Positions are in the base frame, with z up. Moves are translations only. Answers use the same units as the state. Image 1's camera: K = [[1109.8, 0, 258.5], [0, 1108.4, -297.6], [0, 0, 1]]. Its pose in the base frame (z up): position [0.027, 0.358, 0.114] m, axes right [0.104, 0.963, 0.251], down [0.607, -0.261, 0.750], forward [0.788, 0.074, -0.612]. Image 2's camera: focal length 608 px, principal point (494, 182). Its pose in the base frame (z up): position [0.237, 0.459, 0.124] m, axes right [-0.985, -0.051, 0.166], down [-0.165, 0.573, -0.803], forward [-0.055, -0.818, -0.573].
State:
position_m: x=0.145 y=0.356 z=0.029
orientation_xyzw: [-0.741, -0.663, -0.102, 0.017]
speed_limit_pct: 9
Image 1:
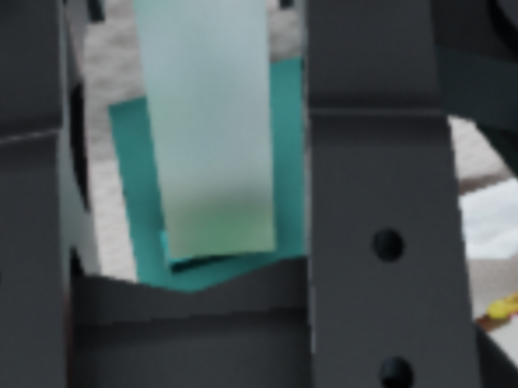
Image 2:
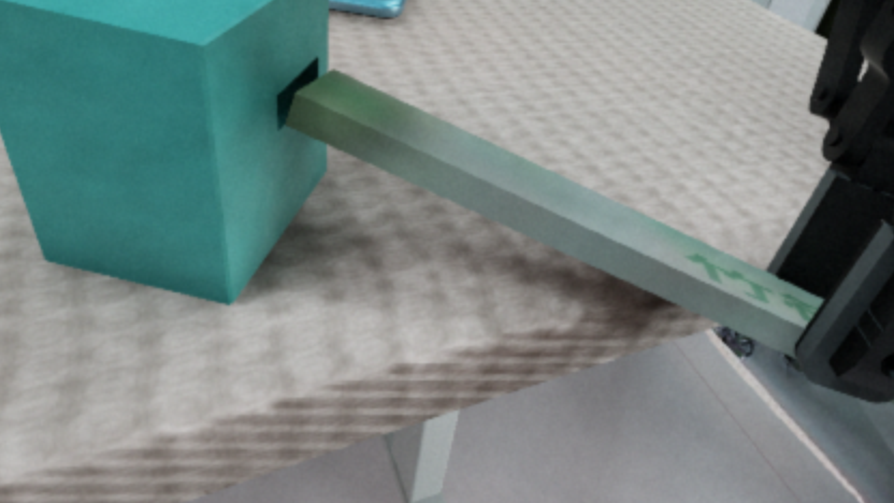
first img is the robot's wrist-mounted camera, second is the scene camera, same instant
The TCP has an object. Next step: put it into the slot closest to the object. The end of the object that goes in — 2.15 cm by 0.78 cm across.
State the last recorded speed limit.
9%
